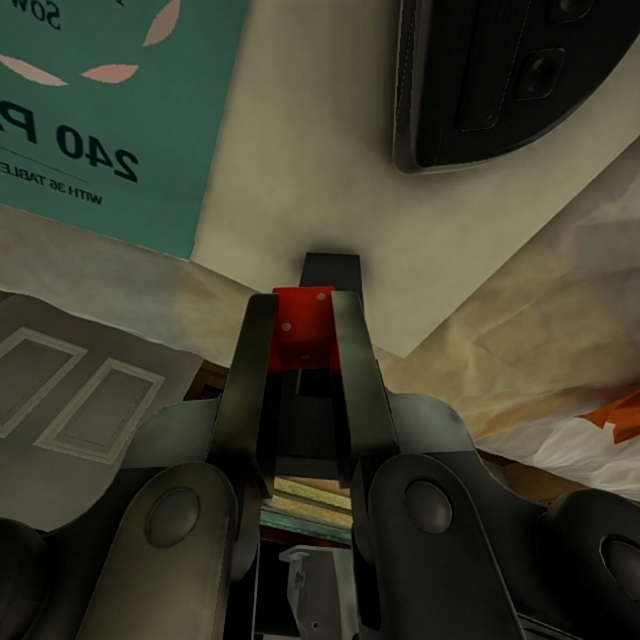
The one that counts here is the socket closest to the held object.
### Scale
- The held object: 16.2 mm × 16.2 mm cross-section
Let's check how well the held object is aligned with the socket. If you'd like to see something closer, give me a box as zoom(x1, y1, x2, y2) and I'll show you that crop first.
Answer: zoom(210, 240, 400, 430)
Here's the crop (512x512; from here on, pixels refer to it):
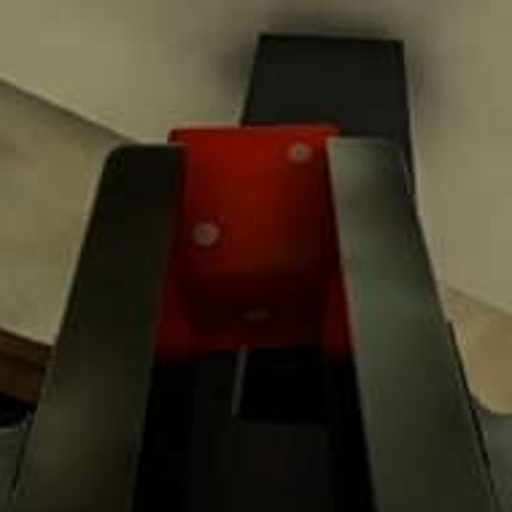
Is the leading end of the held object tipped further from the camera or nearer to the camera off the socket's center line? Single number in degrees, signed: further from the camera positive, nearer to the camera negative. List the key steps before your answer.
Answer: Leading end at (256, 280)
10 mm back along its center line: (255, 229)
If it were straight, that would be at (255, 209)
The difference has a component of 17.6 px nearer to the camera
At about 7.06 px/mm, that's 17.6 / 7.06 = 2.5 mm
Its back end leans asin(2.5 / 10) = 14° that way, so its leading end points further from the camera
Final answer: 14
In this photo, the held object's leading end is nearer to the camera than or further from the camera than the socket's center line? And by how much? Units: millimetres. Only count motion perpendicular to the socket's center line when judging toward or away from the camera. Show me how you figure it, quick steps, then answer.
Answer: Leading end at (256, 280), socket at (309, 360)
Gap along the axis ≈ 18.9 mm
Pushed straight in, it lands at (259, 384)
Its miss has a component of 24.4 px nearer to the camera
Scale that way ≈ 6.63 px/mm
Offset = 24.4 / 6.63 = 3.7 mm
Final answer: nearer, 3.7 mm
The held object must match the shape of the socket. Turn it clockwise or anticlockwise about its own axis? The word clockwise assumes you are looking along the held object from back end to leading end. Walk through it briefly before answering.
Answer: Across its leading end, its midline runs from (180, 282) to (332, 278)
Matched to the socket, that would run from (181, 274) to (332, 286)
So it's rolled about 7° anticlockwise
Final answer: clockwise
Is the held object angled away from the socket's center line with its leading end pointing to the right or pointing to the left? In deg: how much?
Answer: left, 1°
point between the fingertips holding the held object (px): (255, 223)
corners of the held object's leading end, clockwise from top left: (183, 218), (326, 215), (338, 348), (177, 353)
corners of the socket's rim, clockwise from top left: (246, 302), (379, 310), (382, 429), (228, 418)
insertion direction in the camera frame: [-0.02, 0.74, 0.67]
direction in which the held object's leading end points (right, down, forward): [-0.03, 0.55, 0.83]
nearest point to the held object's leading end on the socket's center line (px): (314, 256)
